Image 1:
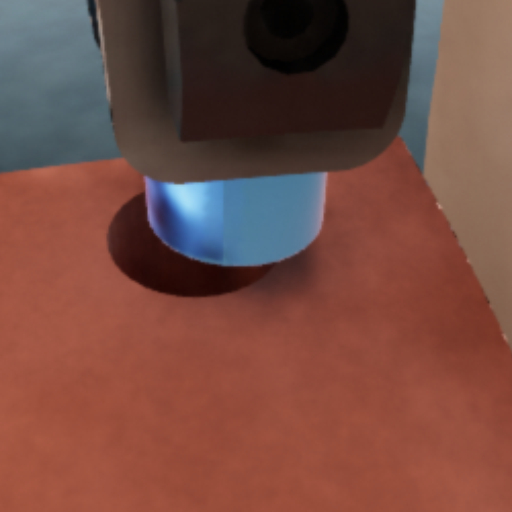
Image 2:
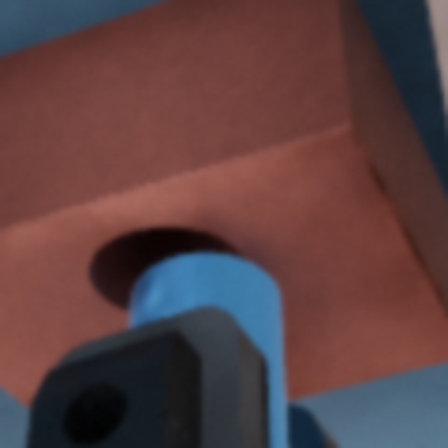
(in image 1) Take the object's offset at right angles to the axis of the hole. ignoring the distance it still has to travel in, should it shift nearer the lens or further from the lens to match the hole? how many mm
further from the lens, 1.3 mm

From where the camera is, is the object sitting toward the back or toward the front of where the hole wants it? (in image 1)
front

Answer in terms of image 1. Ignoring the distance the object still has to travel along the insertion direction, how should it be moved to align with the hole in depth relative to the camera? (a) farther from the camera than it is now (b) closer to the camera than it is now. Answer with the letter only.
a

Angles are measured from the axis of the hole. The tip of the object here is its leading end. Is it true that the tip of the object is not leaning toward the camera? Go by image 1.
No

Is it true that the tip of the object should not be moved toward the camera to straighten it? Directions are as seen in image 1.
Yes

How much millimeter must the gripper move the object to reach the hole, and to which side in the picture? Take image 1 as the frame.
4.1 mm to the left

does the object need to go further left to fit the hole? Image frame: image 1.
yes
